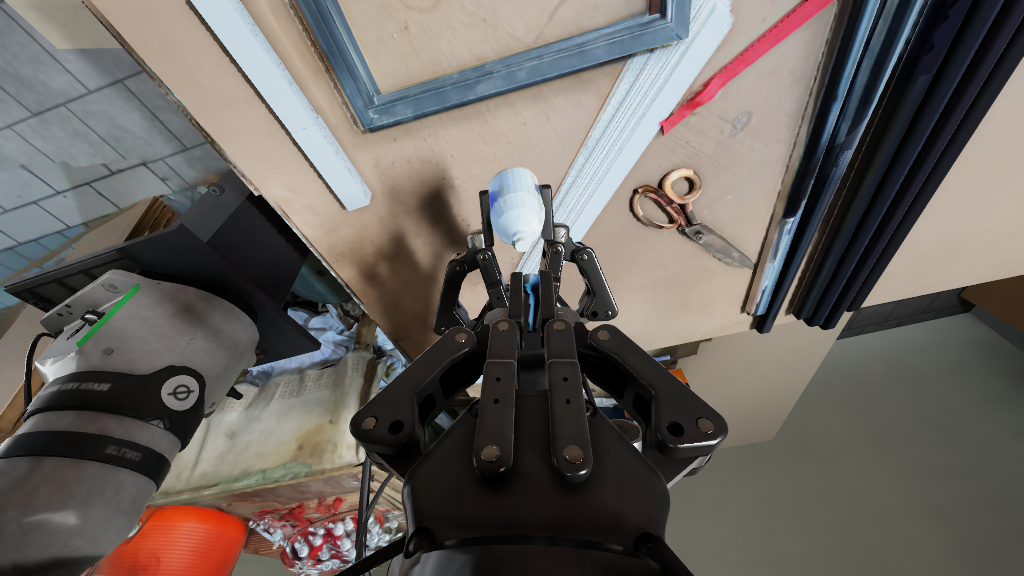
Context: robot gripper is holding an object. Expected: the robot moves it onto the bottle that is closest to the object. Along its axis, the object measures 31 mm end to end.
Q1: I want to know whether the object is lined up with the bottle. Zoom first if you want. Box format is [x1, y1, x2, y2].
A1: [440, 200, 610, 370]
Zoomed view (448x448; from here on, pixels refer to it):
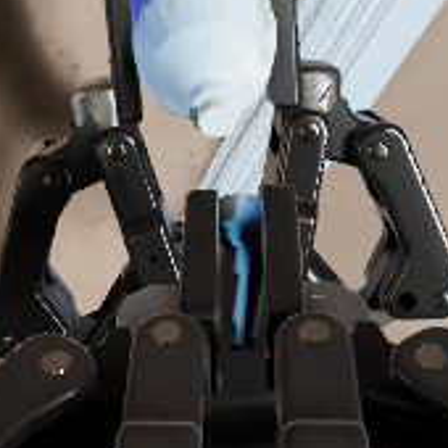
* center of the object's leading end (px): x=240, y=210
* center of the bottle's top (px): x=218, y=122
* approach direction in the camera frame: [-0.08, -0.70, 0.71]
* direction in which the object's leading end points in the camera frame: [0.06, -0.85, 0.53]
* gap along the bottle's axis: 30.9 mm
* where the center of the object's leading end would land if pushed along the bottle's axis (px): x=224, y=120
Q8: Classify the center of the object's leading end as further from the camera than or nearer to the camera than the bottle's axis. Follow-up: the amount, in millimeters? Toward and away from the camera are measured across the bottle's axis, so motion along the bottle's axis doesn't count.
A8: 0.0 mm
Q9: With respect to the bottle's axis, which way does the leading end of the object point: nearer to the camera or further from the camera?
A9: nearer
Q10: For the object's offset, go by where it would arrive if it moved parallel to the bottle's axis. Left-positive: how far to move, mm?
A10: 1.6 mm
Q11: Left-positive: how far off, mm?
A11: -1.6 mm
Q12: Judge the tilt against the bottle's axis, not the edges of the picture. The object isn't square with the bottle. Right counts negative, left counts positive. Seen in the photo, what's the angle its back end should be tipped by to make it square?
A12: -10°
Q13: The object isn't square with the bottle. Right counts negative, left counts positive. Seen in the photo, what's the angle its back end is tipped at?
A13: 10°
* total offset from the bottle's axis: 1.6 mm
